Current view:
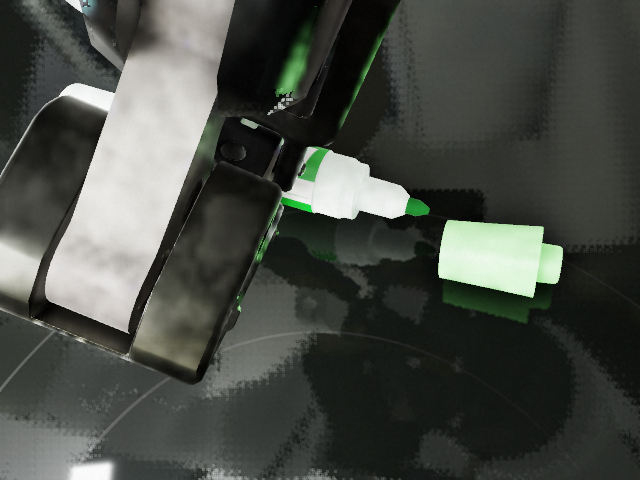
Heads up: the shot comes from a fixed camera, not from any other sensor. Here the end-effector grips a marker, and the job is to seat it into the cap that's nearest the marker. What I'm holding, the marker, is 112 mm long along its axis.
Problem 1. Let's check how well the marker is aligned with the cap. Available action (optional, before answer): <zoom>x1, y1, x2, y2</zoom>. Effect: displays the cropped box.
<zoom>300, 120, 500, 320</zoom>
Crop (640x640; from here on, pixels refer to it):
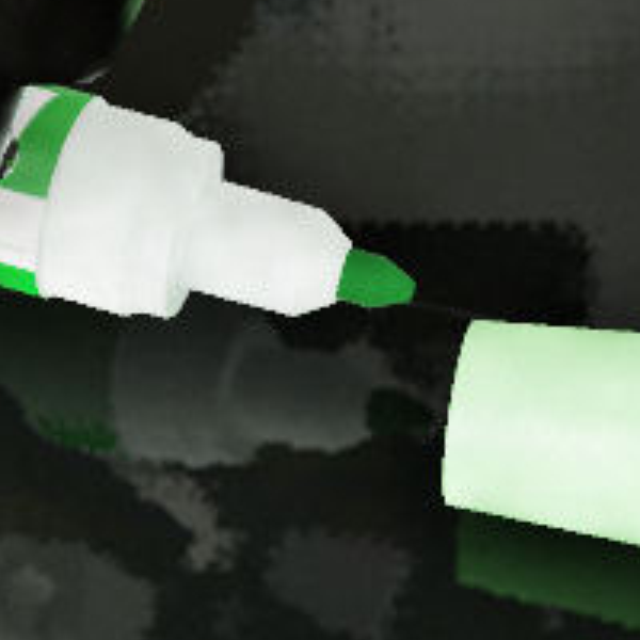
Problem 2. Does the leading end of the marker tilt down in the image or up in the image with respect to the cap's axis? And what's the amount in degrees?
down, 8°
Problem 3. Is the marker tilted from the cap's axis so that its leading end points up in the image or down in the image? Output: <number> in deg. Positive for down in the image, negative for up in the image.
8
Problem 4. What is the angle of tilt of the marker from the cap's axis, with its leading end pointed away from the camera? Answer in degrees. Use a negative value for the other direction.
6
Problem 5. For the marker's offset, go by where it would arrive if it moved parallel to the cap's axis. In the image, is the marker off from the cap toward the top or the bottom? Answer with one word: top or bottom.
top
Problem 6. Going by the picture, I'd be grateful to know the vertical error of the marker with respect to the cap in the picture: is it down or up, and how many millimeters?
Up, 9 mm
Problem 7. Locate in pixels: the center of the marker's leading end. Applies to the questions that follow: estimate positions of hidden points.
[413, 292]
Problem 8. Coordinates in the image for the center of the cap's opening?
[461, 412]
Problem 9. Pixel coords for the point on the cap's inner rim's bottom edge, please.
[449, 495]
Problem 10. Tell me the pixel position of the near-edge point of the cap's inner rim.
[450, 413]
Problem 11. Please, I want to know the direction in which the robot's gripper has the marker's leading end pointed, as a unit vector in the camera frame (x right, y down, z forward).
[0.93, 0.28, -0.22]
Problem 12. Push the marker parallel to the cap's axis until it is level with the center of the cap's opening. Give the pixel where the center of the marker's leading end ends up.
[478, 300]
